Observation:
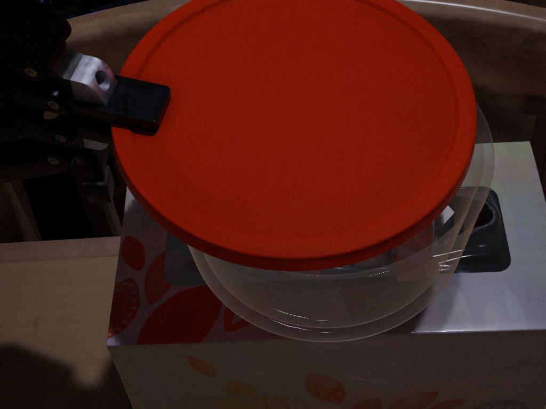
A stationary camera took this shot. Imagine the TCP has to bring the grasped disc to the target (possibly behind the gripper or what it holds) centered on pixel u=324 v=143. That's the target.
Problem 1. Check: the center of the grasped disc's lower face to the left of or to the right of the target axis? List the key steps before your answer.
Lower end at (293, 114), target at (324, 143)
Gap along the axis ≈ 16.9 mm
Pushed straight on, it lands at (294, 140)
Its miss has a component of 30.1 px to the left
Scale that way ≈ 2.2 px/mm
Offset = 30.1 / 2.2 = 13.7 mm
So: left
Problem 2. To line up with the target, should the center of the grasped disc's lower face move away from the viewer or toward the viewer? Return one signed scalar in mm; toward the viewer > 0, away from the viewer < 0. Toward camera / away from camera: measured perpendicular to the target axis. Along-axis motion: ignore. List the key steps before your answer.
Lower end at (293, 114), target at (324, 143)
Gap along the axis ≈ 16.9 mm
Pushed straight on, it lands at (294, 140)
Its miss has a component of 3.8 px away from the viewer
Scale that way ≈ 1.62 px/mm
Offset = 3.8 / 1.62 = 2.3 mm
So: 2.3
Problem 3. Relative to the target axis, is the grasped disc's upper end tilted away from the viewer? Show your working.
Lower end at (293, 114)
10 mm back along its center line: (293, 99)
If it were straight, that would be at (292, 97)
The difference has a component of 1.4 px toward the viewer
At about 1.63 px/mm, that's 1.4 / 1.63 = 0.9 mm
Its upper end leans asin(0.9 / 10) = 5° that way, so its lower end points away from the viewer
So: no
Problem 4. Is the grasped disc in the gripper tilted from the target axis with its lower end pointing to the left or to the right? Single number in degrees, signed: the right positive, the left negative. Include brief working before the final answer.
Lower end at (293, 114)
10 mm back along its center line: (293, 99)
If it were straight, that would be at (292, 97)
The difference has a component of 1.0 px to the right
At about 2.32 px/mm, that's 1.0 / 2.32 = 0.4 mm
Its upper end leans asin(0.4 / 10) = 2° that way, so its lower end points to the left
So: -2
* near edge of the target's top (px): (331, 283)
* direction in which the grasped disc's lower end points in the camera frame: [0.01, 0.55, 0.83]
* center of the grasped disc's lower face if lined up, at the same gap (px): (324, 116)
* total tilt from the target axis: 6°
